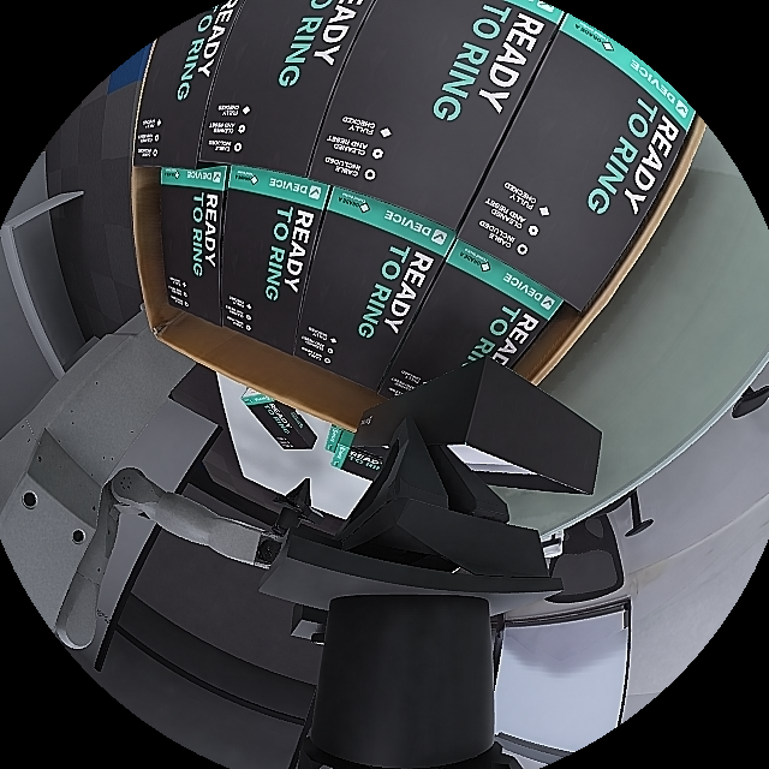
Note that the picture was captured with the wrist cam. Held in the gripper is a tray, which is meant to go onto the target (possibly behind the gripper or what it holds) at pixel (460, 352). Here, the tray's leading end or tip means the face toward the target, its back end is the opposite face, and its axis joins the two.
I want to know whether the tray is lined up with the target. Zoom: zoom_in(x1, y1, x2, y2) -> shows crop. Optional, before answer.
zoom_in(230, 70, 680, 520)
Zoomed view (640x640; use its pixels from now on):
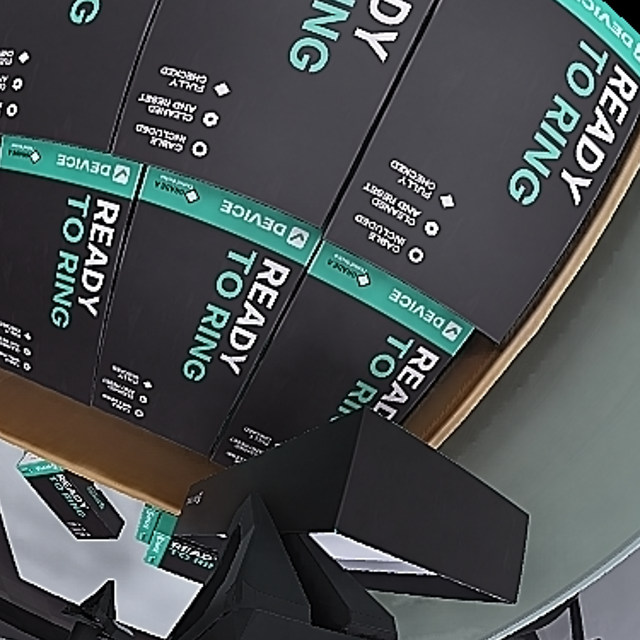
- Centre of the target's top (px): (327, 401)
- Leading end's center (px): (321, 498)
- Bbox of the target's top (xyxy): [208, 233, 478, 510]
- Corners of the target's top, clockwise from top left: (326, 233), (478, 324), (321, 510), (208, 461)
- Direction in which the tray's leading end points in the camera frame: [0.33, -0.89, 0.31]
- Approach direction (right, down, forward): [0.23, -0.65, 0.72]
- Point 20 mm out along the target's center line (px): (326, 419)
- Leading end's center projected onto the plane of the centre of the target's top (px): (326, 410)
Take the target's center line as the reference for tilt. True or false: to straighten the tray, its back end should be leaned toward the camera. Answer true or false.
true
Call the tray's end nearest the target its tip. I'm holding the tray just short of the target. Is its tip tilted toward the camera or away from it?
Toward the camera.
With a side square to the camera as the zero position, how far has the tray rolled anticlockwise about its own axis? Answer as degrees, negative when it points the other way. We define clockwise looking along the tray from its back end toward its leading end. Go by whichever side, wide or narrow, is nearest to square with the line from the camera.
-30.3
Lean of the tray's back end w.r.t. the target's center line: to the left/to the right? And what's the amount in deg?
11.2° left
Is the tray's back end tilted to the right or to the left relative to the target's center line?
Left
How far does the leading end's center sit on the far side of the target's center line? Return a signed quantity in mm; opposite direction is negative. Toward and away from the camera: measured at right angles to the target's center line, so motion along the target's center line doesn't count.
7.0
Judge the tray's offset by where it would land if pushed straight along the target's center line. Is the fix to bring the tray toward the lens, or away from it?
Toward the lens, 7.0 mm.
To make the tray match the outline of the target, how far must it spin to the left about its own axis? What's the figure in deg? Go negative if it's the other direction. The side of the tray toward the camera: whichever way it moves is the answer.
8.1
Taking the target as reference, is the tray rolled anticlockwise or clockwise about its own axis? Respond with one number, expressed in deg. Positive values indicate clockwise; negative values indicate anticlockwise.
8.1
